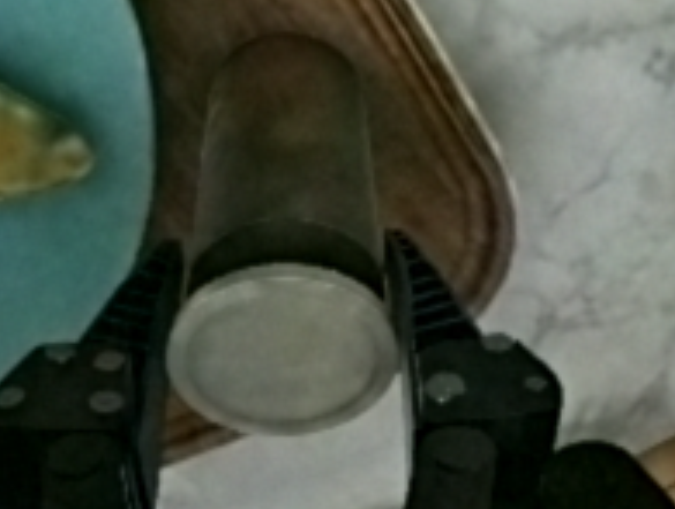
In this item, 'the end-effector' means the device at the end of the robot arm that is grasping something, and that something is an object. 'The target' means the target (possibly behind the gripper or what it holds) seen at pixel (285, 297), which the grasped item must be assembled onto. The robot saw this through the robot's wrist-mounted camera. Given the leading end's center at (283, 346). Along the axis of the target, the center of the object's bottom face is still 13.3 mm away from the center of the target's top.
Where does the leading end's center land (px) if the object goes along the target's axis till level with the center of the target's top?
(283, 299)

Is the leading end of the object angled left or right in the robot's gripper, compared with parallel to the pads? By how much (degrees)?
Can't tell exactly from this view: probably between 7 deg left and 23 deg right. A closer look or another angle would help.

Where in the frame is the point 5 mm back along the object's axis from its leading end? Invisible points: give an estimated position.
(283, 366)

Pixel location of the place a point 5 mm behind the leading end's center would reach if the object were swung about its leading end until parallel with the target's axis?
(283, 365)
